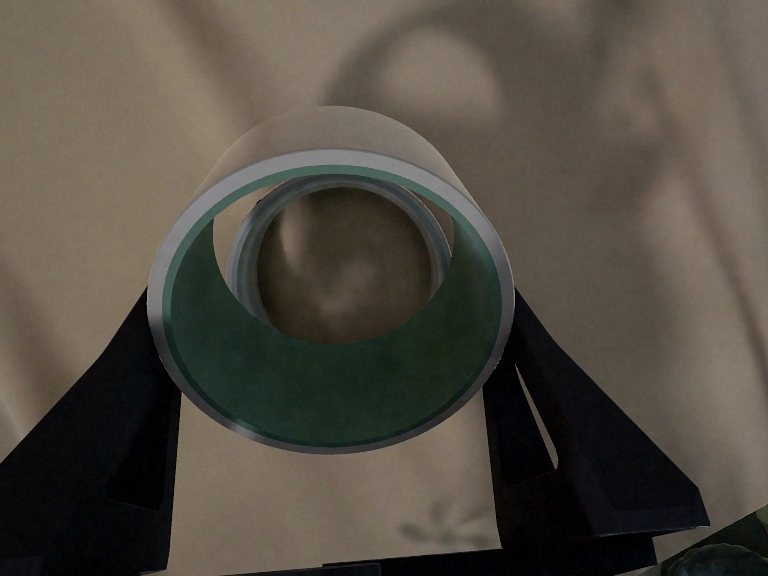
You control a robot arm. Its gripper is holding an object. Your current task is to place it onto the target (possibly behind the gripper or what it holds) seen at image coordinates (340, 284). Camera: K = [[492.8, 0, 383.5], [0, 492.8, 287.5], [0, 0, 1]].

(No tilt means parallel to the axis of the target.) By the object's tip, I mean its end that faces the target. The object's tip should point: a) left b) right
b
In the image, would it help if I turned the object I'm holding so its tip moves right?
Yes
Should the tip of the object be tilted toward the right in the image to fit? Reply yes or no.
yes
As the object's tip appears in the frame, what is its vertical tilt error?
Tip tilted up
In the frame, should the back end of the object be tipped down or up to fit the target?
up
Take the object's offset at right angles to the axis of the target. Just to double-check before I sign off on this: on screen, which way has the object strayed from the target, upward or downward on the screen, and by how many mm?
Upward, 14 mm
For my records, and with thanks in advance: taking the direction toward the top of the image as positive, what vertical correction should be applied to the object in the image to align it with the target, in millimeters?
-14 mm
